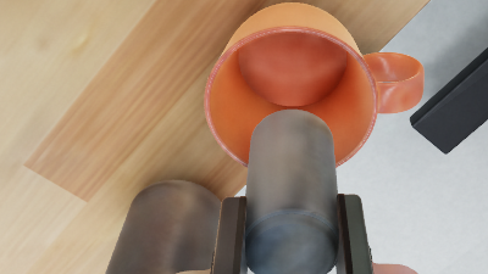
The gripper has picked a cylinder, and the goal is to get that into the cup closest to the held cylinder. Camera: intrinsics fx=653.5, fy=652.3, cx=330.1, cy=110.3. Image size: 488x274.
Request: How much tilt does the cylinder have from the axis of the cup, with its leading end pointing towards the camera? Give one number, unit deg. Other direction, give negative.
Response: 1
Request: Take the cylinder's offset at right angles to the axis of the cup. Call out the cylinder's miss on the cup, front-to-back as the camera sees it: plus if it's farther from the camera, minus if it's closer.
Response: +12 mm
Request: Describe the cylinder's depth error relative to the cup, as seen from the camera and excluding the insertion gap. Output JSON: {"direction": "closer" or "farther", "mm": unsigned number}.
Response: {"direction": "farther", "mm": 12}
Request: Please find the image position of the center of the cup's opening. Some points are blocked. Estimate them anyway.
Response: (291, 107)
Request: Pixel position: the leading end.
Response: (292, 143)
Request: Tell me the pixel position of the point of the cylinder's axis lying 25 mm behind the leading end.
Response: (291, 188)
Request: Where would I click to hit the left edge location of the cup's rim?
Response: (209, 106)
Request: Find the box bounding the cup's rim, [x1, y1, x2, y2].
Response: [210, 32, 372, 174]
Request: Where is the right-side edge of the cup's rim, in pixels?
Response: (373, 109)
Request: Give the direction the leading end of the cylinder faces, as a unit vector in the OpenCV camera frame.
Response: [-0.05, -0.51, 0.86]
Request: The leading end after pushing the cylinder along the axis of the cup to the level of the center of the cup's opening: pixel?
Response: (292, 139)
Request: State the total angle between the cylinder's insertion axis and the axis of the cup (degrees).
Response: 1
